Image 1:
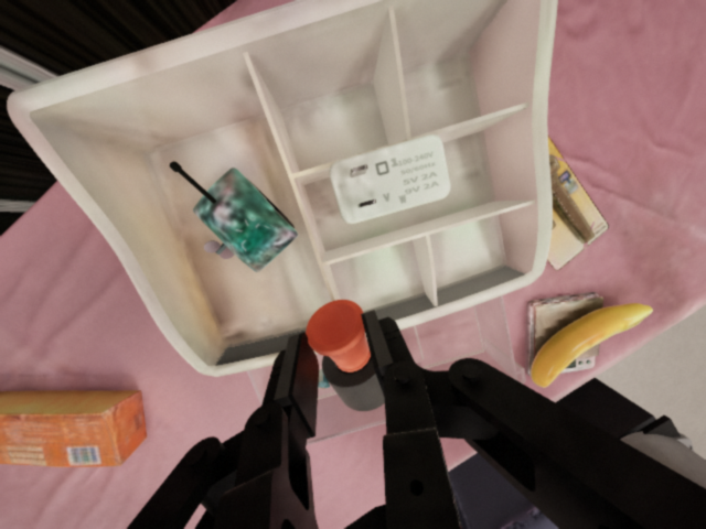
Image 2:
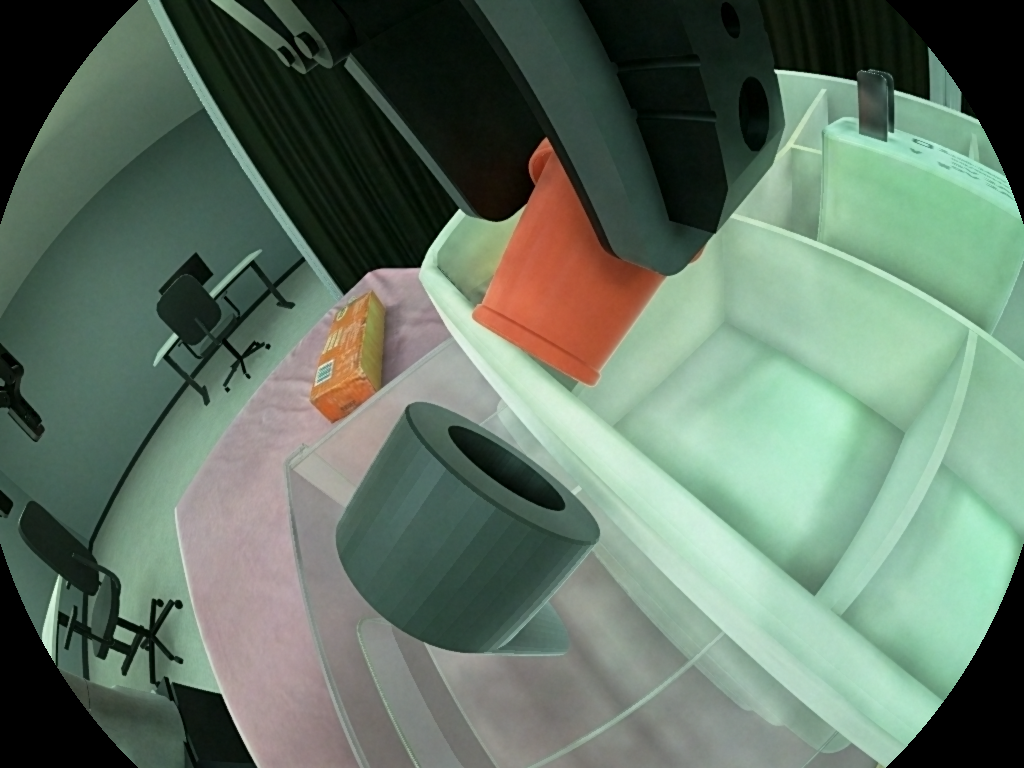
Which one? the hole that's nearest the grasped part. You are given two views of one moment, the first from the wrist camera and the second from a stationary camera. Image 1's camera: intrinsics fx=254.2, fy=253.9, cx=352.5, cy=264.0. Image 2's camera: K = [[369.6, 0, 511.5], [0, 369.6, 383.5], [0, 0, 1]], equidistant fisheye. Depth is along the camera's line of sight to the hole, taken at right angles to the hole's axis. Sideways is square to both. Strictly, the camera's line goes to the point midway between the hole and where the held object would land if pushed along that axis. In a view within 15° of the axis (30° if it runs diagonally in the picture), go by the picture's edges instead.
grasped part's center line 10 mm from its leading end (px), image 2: (565, 294)
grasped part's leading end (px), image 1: (352, 353)
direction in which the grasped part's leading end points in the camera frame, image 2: [-0.49, 0.86, 0.13]
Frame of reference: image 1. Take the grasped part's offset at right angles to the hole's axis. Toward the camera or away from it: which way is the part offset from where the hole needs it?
Toward
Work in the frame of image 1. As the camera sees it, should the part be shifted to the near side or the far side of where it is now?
the far side
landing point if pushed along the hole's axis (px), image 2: (459, 459)
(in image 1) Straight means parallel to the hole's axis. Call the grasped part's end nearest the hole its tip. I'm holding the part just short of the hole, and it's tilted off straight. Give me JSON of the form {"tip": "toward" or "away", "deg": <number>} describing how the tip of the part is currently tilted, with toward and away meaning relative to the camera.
{"tip": "away", "deg": 7}
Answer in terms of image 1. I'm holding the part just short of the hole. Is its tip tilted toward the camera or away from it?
Away from the camera.
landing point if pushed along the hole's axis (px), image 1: (364, 373)
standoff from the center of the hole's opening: 19.6 mm
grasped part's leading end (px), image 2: (532, 352)
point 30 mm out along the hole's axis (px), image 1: (335, 323)
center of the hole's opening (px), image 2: (507, 466)
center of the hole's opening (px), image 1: (353, 354)
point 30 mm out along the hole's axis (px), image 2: (596, 337)
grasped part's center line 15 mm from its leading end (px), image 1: (343, 339)
